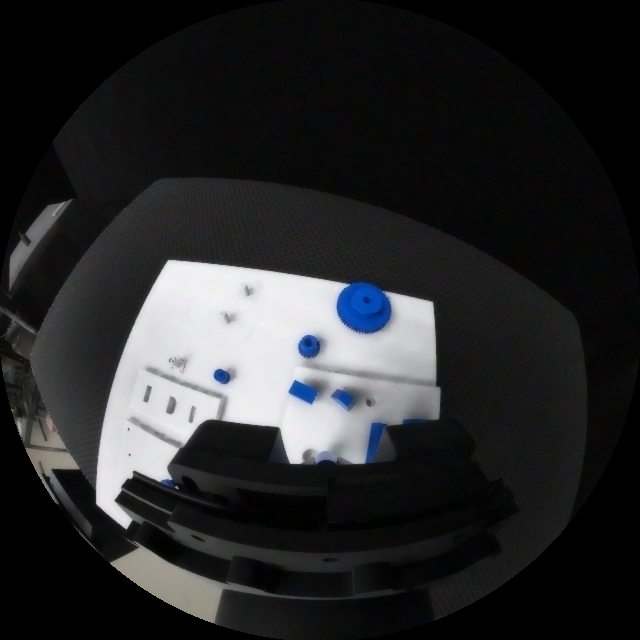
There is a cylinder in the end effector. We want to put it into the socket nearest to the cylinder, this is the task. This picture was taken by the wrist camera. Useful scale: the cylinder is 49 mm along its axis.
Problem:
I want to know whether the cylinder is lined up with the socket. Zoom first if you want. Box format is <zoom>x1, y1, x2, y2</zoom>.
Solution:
<zoom>280, 420, 380, 520</zoom>
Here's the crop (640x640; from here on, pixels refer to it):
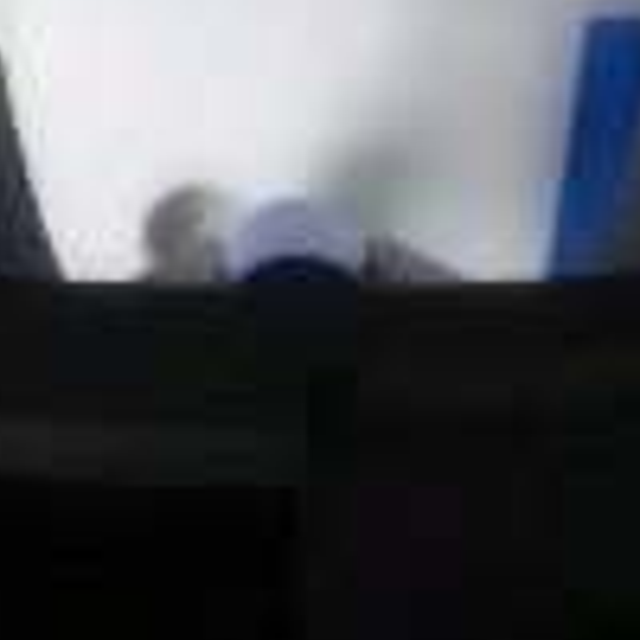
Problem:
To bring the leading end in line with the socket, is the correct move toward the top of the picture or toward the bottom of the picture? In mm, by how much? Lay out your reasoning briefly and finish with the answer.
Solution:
Leading end at [292, 255], socket at [204, 239]
Gap along the axis ≈ 12.1 mm
Pushed straight in, it lands at [286, 240]
Its miss has a component of 1.2 px toward the bottom of the picture
Scale that way ≈ 6.8 px/mm
Offset = 1.2 / 6.8 = 0.2 mm
Final answer: 0.2 mm up
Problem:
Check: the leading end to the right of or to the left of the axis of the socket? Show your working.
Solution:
Leading end at [292, 255], socket at [204, 239]
Gap along the axis ≈ 12.1 mm
Pushed straight in, it lands at [286, 240]
Its miss has a component of 82.2 px to the right
Scale that way ≈ 7.35 px/mm
Offset = 82.2 / 7.35 = 11.2 mm
Final answer: right
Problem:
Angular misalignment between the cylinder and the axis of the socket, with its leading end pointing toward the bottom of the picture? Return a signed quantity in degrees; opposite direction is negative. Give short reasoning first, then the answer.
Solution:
Leading end at [292, 255]
20 mm back along its center line: [294, 280]
If it were straight, that would be at [304, 282]
The difference has a component of 2.0 px toward the top of the picture
At about 7.98 px/mm, that's 2.0 / 7.98 = 0.3 mm
Its tail end leans asin(0.3 / 20) = 1° that way, so its leading end points toward the bottom of the picture
Final answer: 1
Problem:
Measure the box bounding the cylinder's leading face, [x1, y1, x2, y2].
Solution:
[231, 198, 353, 311]
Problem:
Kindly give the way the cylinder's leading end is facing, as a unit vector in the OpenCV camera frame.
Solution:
[0.01, 0.45, 0.89]
